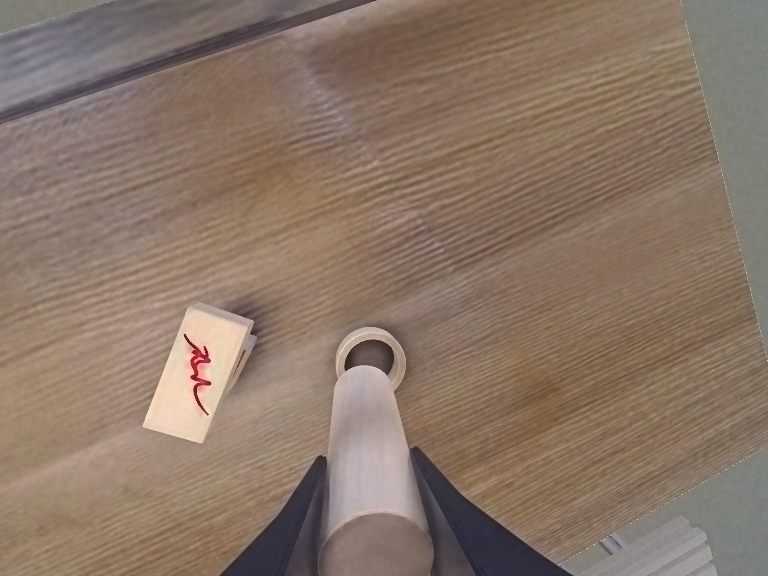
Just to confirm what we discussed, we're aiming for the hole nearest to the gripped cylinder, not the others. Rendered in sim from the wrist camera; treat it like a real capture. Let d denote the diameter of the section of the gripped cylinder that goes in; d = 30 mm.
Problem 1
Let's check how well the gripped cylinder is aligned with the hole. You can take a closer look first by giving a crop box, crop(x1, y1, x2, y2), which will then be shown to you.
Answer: crop(170, 216, 530, 576)
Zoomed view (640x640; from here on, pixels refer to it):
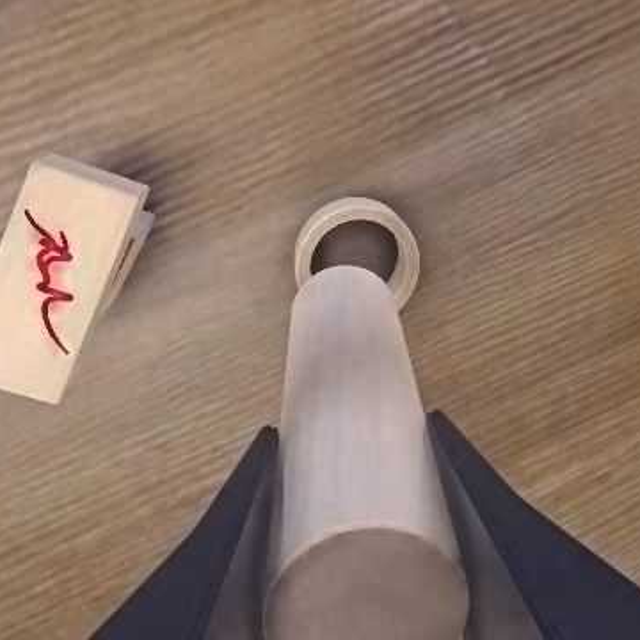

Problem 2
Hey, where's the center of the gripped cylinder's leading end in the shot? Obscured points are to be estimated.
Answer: (344, 314)

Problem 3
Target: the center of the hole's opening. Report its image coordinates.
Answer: (358, 267)

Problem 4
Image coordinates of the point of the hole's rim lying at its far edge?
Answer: (373, 313)

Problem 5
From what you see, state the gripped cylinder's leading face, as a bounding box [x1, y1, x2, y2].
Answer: [291, 265, 396, 362]

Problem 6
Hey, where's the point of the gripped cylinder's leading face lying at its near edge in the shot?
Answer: (327, 268)

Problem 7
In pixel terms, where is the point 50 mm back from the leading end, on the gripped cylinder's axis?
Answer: (352, 429)

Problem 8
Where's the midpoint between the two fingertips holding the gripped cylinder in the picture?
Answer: (349, 431)

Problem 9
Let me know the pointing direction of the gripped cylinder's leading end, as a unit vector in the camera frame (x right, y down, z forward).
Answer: [-0.09, -0.18, 0.98]

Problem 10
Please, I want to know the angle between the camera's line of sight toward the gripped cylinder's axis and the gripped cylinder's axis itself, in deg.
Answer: 27°

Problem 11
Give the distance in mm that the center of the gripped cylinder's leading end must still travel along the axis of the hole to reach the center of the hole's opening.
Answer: 30 mm

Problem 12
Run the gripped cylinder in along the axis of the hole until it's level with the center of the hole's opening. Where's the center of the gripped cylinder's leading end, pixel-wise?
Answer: (334, 279)

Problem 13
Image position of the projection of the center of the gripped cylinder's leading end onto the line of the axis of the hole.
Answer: (372, 300)

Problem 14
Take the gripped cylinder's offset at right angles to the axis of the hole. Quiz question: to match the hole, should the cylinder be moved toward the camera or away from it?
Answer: Toward it

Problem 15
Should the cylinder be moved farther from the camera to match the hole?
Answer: No

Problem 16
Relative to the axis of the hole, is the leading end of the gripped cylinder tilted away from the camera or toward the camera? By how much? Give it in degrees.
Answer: toward, 4°

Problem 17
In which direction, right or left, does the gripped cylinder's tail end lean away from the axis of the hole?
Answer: left

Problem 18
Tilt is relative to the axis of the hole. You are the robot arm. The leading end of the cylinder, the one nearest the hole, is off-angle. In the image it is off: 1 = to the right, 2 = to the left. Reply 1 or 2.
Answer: 1
